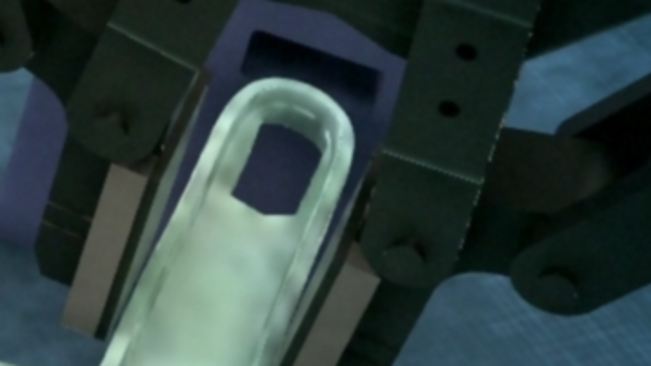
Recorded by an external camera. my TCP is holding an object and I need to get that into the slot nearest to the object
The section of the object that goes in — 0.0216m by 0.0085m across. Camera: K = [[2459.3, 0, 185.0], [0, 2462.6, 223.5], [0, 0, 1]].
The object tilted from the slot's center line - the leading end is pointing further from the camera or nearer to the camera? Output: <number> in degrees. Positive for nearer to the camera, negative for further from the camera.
4

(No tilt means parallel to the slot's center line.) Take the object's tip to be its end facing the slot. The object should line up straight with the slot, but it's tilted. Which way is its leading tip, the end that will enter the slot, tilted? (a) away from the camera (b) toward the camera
b

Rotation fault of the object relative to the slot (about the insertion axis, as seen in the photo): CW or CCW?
CW

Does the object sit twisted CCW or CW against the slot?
It sits twisted 2° CW.

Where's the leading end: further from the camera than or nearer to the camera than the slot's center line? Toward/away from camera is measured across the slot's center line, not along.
further

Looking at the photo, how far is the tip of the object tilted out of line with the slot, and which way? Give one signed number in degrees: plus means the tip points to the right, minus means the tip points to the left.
6°

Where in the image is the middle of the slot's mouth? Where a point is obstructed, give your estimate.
x=312, y=73

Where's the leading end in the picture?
x=303, y=101

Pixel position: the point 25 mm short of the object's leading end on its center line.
x=262, y=199

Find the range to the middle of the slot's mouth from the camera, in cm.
38.5 cm

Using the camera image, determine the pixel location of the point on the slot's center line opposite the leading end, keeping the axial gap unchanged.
x=311, y=80

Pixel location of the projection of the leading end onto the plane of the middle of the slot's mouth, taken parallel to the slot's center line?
x=304, y=93

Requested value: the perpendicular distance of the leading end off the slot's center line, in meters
0.0041 m
